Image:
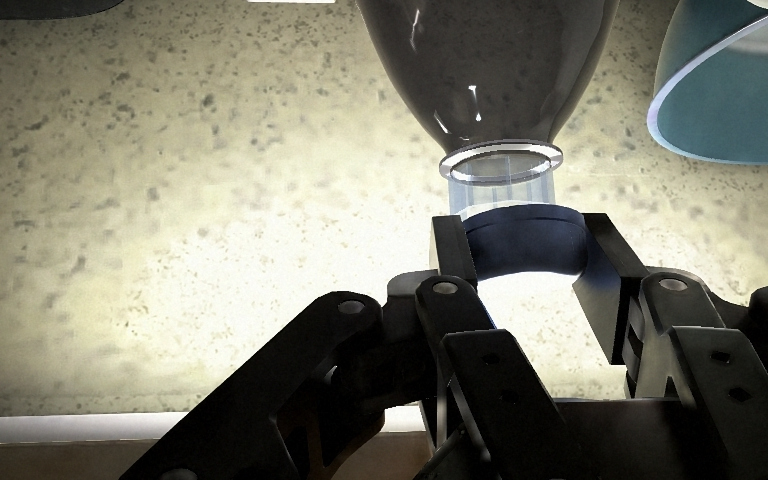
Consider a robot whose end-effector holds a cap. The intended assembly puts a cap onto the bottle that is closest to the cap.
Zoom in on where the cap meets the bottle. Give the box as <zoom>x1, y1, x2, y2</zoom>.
<zoom>390, 130, 620, 360</zoom>
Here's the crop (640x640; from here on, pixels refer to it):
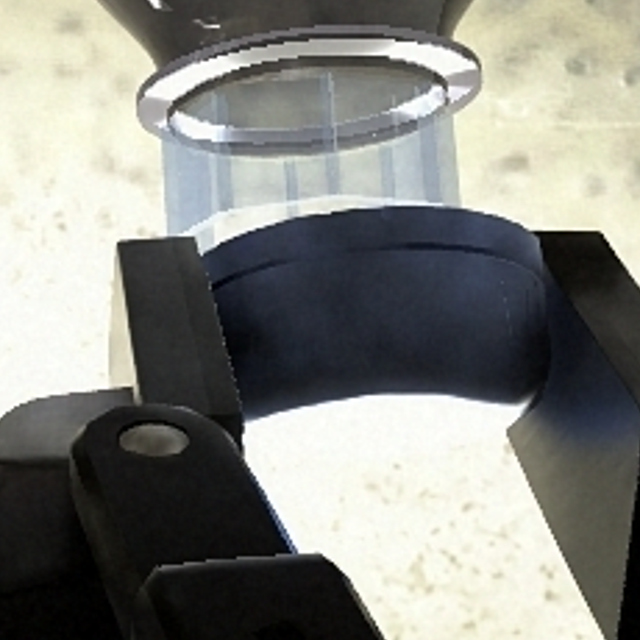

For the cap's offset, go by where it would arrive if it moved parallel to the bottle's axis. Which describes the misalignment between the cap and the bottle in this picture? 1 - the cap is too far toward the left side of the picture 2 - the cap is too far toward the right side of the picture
2

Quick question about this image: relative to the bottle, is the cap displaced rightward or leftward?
It's displaced rightward.

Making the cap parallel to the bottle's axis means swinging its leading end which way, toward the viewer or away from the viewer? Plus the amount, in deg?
toward, 4°

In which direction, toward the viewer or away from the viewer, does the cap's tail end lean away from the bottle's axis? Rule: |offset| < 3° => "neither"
toward

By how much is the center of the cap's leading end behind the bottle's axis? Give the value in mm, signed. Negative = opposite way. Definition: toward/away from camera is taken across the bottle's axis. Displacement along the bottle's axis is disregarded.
-0.2

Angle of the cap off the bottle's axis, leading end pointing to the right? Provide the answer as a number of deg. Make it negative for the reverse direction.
-1
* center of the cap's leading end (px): (357, 266)
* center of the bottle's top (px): (315, 237)
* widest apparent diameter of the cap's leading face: 358 px
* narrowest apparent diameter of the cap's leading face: 110 px
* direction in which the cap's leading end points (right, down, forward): [-0.03, -0.95, 0.30]
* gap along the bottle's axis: 3.1 mm
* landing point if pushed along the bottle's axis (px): (355, 233)
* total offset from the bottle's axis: 3.6 mm
